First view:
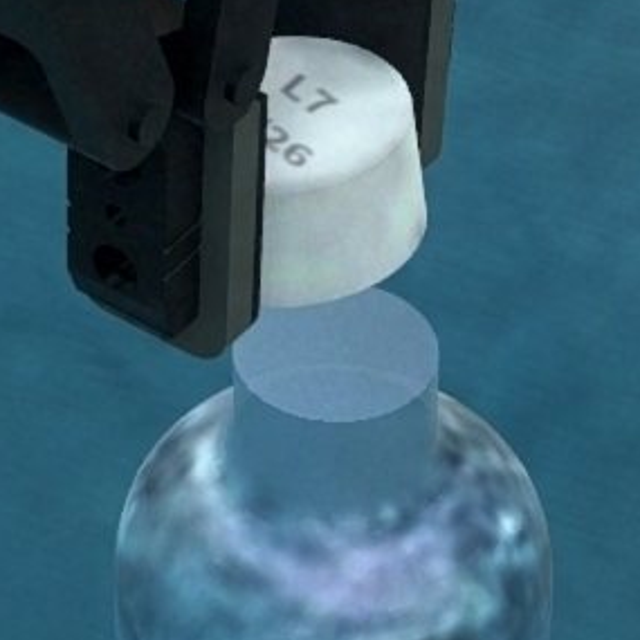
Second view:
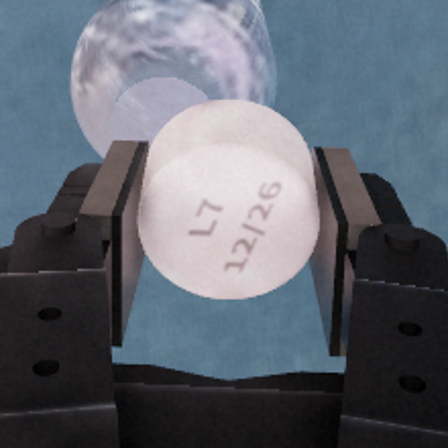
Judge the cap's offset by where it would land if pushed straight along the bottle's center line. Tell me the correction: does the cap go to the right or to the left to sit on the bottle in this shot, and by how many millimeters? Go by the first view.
To the right, 5.6 millimeters

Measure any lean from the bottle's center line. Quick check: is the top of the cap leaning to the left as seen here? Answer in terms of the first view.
Yes.

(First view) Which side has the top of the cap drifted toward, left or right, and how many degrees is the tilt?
Left, 6°

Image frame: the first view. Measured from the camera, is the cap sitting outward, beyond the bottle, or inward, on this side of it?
Inward

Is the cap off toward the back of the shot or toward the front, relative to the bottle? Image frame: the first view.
Toward the front

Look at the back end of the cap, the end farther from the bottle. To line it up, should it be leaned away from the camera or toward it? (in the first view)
Toward it
